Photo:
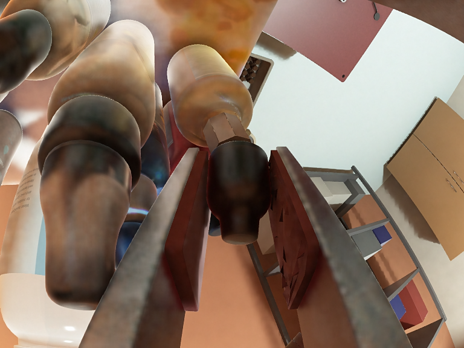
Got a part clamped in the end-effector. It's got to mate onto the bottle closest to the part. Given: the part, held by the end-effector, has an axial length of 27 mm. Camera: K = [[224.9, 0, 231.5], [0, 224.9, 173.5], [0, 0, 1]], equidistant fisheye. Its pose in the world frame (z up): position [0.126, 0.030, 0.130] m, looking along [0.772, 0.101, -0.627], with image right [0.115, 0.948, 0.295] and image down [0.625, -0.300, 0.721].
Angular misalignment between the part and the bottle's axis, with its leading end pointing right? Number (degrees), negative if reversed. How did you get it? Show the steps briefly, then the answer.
Leading end at (238, 161)
20 mm back along its center line: (239, 215)
If it were straight, that would be at (260, 210)
The difference has a component of 21.9 px left
At about 3.61 px/mm, that's 21.9 / 3.61 = 6.1 mm
Its tail end leans asin(6.1 / 20) = 18° that way, so its leading end points right
Final answer: 18
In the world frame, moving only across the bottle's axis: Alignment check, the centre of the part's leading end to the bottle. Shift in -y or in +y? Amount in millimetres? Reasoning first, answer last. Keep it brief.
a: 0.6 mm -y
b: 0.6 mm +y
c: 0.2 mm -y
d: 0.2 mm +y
Move right ≈ -0.5 mm, along [-0.19, 0.98, 0.00]
Move away from the camera ≈ -0.7 mm, along [0.98, 0.19, 0.00]
y: -0.5 × 0.98 + -0.7 × 0.19 = -0.6 mm
Final answer: a
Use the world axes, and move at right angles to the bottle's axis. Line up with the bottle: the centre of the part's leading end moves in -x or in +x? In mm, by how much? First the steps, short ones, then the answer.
Move right ≈ -0.5 mm, along [-0.19, 0.98, 0.00]
Move away from the camera ≈ -0.7 mm, along [0.98, 0.19, 0.00]
x: -0.5 × -0.19 + -0.7 × 0.98 = -0.6 mm
Final answer: -x, 0.6 mm
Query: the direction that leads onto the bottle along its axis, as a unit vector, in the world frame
[0.00, 0.00, -1.00]
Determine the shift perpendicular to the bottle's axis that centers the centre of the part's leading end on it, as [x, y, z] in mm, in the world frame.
[-0.6, -0.6, 0.0]
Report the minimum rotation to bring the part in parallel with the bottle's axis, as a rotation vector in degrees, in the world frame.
[-18, -1, 0]
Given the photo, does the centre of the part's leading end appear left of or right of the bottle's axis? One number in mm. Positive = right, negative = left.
0.5
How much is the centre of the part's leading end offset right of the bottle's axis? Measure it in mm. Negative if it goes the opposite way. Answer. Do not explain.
0.5
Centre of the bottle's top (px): (233, 153)
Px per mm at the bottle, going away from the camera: 2.0
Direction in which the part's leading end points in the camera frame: [0.01, -0.79, 0.61]
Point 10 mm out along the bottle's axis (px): (242, 174)
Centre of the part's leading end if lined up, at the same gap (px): (236, 160)
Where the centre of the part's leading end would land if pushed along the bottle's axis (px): (235, 153)
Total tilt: 18°
